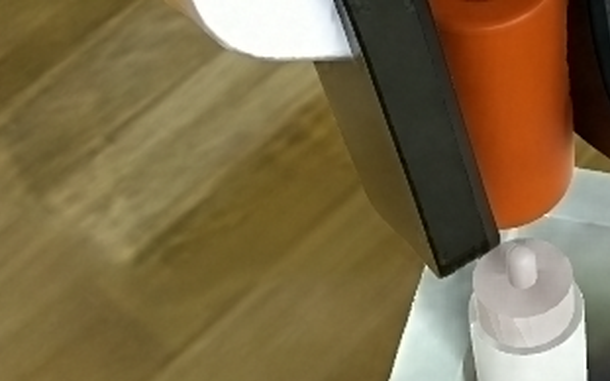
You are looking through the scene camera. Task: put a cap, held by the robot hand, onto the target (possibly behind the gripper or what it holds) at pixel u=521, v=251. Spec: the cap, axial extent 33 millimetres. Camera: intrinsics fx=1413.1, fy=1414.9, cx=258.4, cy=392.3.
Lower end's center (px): (499, 168)

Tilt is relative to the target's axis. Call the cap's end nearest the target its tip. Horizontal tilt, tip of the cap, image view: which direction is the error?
Right
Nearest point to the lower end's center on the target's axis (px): (530, 172)
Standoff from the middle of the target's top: 15.6 mm
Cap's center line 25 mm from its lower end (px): (487, 19)

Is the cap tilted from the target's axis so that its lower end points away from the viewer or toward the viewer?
Away

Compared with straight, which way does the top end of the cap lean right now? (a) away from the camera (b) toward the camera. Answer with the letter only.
b
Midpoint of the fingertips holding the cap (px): (528, 167)
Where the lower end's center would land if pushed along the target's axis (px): (493, 247)
